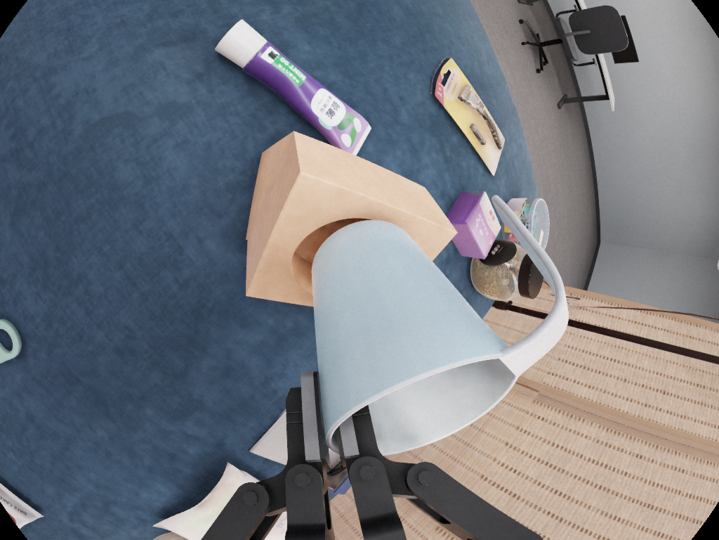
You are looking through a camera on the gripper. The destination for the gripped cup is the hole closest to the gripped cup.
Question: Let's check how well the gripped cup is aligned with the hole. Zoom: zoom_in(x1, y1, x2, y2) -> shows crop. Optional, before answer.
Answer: zoom_in(110, 100, 540, 530)
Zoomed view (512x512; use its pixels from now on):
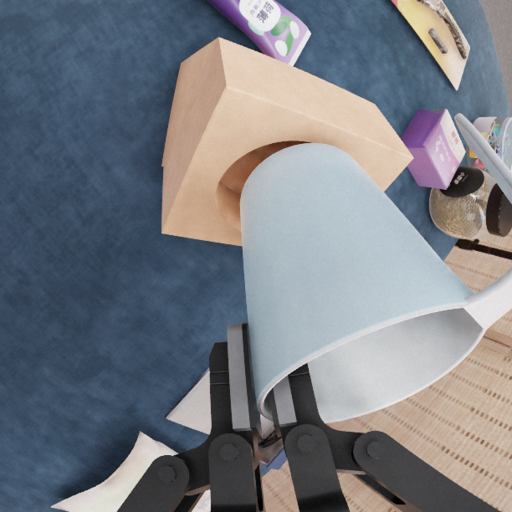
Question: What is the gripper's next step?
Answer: Tilt the gripped cup's rear end 9° farther from the camera, pivoting on its leading end. Move the gripped cup 9.9 mm left and 1.7 mm farther from the camera. Then slide it straight in.
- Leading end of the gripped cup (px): x=303, y=197
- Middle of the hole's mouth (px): x=282, y=194
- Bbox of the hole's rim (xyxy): [215, 140, 345, 235]
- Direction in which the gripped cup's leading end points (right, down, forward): [-0.23, -0.60, 0.76]
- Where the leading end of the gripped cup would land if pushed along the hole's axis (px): x=299, y=186
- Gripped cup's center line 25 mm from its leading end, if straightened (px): x=316, y=235
